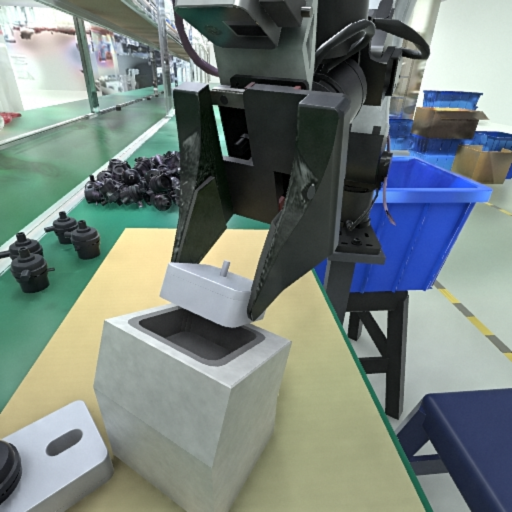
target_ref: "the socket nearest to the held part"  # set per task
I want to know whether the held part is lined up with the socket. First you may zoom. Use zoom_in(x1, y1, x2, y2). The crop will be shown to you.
zoom_in(100, 180, 350, 430)
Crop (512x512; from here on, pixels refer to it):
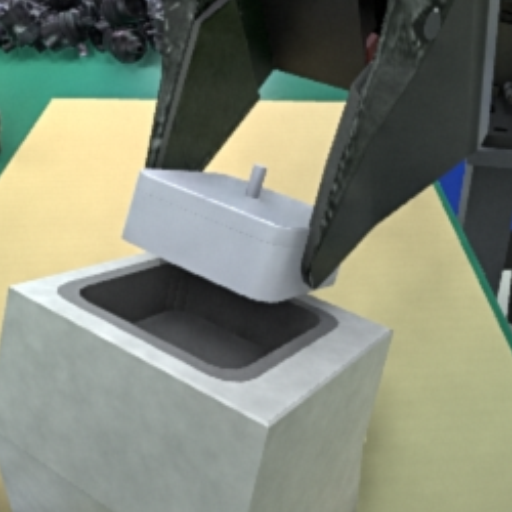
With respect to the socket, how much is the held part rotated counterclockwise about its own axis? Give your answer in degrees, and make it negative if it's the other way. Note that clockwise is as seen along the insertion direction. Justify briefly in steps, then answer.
Across its leading end, its midline runs from (165, 230) to (308, 292)
Matched to the socket, that would run from (166, 230) to (307, 292)
So it's rolled about 1° counterclockwise
Answer: +1
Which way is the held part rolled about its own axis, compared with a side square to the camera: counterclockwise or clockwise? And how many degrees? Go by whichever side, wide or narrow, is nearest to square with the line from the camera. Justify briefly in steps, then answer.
Across its leading end, its midline runs from (165, 230) to (308, 292)
Square to the camera, that would run from (147, 236) to (316, 283)
So it's rolled about 29° clockwise
Answer: 29 degrees clockwise
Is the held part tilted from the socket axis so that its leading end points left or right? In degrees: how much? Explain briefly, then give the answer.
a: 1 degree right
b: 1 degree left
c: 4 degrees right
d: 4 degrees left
Leading end at (233, 260)
30 mm back along its center line: (259, 169)
If it were straight, that would be at (253, 168)
The difference has a component of 6.2 px right
At about 3.25 px/mm, that's 6.2 / 3.25 = 1.9 mm
Its tail end leans asin(1.9 / 30) = 4° that way, so its leading end points left
Answer: d
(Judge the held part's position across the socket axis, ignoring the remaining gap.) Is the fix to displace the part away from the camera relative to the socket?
No
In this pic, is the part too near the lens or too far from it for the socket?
Too far
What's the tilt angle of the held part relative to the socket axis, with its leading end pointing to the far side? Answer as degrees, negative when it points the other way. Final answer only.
-5
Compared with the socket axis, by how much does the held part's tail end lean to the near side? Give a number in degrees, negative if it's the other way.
-5
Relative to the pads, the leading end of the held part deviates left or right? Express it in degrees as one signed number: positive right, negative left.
0
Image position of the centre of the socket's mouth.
(206, 305)
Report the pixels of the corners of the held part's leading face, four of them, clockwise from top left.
(111, 235), (209, 227), (341, 282), (265, 305)
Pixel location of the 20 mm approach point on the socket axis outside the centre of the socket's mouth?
(220, 241)
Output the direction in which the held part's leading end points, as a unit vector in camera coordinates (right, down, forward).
[-0.28, 0.96, 0.07]
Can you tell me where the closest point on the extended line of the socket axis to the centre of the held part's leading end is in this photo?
(212, 275)
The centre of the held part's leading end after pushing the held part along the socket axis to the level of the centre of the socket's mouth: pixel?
(226, 288)
